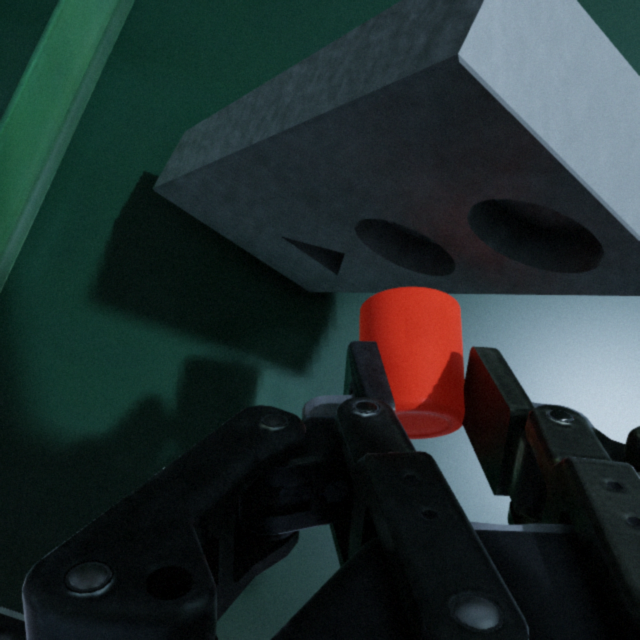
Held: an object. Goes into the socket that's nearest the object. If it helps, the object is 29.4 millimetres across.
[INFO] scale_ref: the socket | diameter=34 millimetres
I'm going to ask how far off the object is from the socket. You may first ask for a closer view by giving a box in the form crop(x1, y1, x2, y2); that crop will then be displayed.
crop(250, 190, 580, 520)
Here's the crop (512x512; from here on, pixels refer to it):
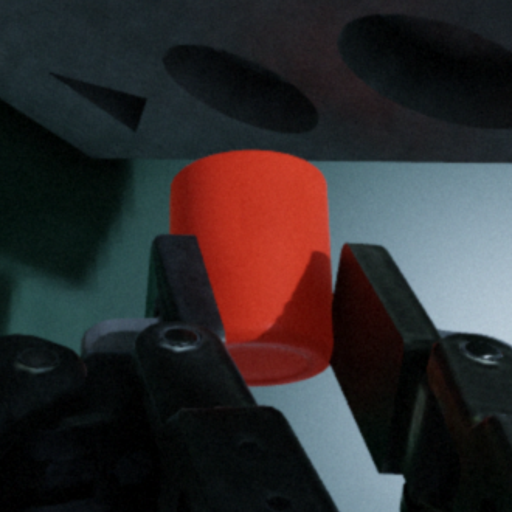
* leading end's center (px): [247, 186]
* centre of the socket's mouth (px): [239, 91]
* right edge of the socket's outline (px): [317, 125]
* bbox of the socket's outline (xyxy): [162, 44, 319, 133]
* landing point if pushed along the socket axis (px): [288, 97]
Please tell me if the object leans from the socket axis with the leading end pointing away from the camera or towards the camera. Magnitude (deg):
away, 15°
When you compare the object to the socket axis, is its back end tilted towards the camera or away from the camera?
towards
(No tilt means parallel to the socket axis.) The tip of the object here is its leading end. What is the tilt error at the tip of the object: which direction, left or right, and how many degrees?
Left, 22°
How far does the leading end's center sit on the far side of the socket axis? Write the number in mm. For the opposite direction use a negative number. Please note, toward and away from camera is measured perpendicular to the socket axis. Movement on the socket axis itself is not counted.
-7.5
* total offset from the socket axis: 11.9 mm
